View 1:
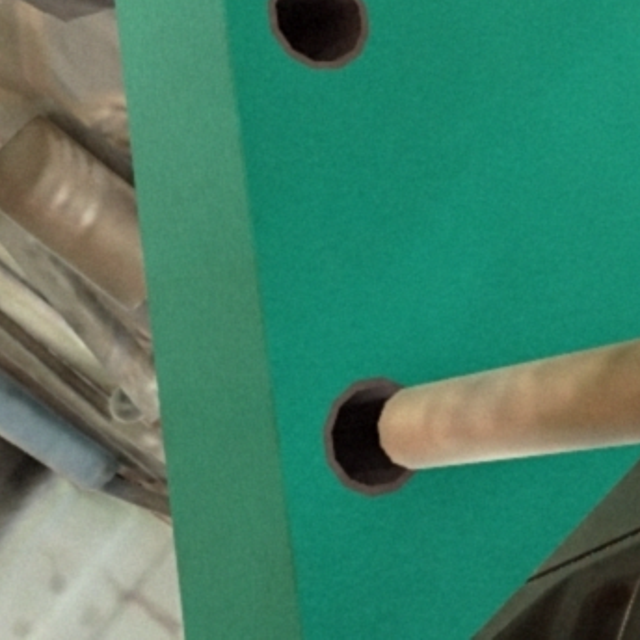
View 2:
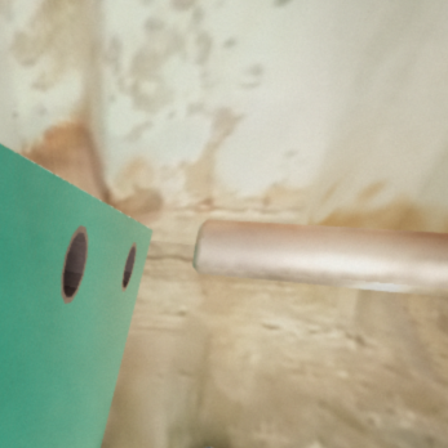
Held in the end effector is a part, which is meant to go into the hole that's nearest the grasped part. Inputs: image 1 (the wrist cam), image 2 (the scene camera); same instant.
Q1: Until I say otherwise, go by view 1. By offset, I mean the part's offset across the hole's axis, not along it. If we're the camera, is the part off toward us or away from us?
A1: toward us

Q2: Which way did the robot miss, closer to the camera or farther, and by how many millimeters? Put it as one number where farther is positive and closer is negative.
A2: -8.0 mm

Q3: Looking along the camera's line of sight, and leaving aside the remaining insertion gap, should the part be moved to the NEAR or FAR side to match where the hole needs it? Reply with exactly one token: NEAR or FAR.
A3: FAR

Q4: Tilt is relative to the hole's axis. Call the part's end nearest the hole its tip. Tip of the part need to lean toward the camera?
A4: Yes
